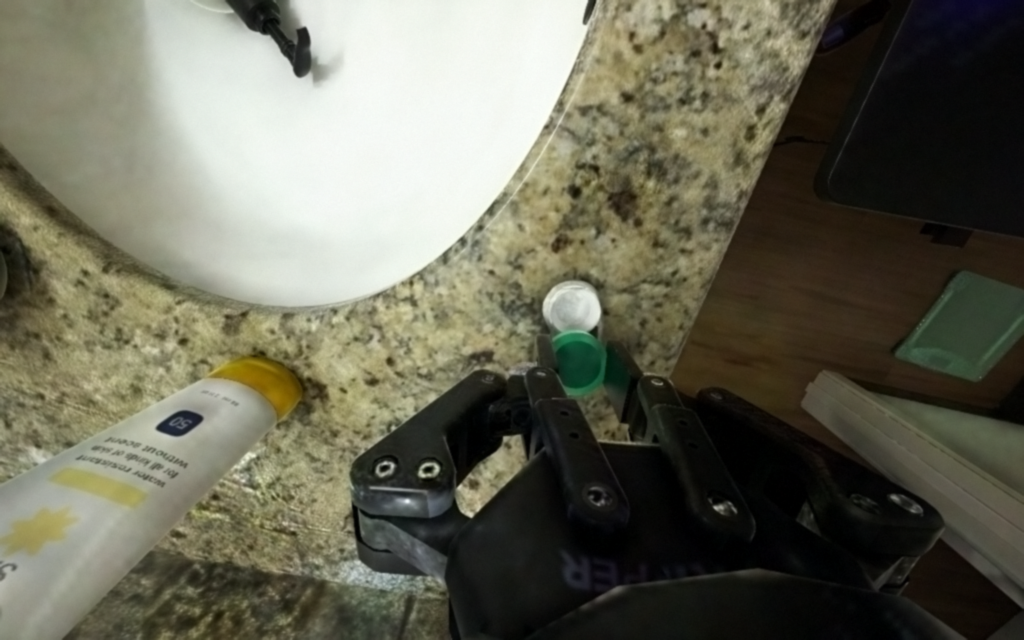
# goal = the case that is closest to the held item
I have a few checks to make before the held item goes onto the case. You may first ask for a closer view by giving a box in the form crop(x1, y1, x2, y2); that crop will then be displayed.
crop(450, 210, 640, 400)
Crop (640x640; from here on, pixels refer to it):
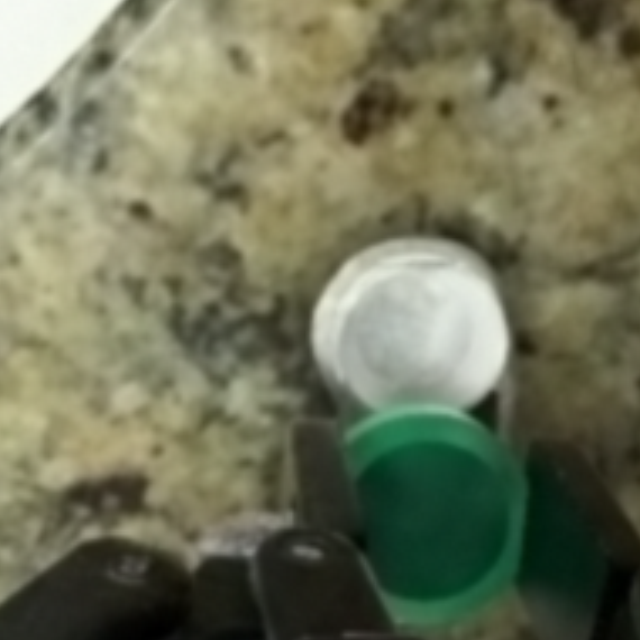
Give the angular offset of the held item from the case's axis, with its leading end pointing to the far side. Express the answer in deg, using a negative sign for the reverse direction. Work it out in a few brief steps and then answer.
If it were straight, the held item would be seen about 29° from end-on
It's seen about 18° from end-on
Its tail end leans 29 - 18 = 11° to the near side, so its leading end points to the far side
So: 11
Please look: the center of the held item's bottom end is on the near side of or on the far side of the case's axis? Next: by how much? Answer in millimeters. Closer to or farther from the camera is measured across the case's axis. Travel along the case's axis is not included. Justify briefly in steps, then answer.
Leading end at (415, 504), case at (420, 347)
Gap along the axis ≈ 13.5 mm
Pushed straight on, it lands at (404, 464)
Its miss has a component of 107.1 px to the far side
Scale that way ≈ 5.83 px/mm
Offset = 107.1 / 5.83 = 18.4 mm
So: Far side, 18.4 mm
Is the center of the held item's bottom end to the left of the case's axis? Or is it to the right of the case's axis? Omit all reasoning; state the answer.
Left
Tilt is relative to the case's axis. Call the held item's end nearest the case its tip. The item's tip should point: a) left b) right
b
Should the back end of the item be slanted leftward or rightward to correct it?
It should be slanted leftward.
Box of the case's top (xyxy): [332, 264, 507, 427]
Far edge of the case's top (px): (444, 424)
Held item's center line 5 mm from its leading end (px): (421, 514)
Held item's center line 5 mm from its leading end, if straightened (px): (420, 521)
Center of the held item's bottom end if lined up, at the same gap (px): (432, 381)
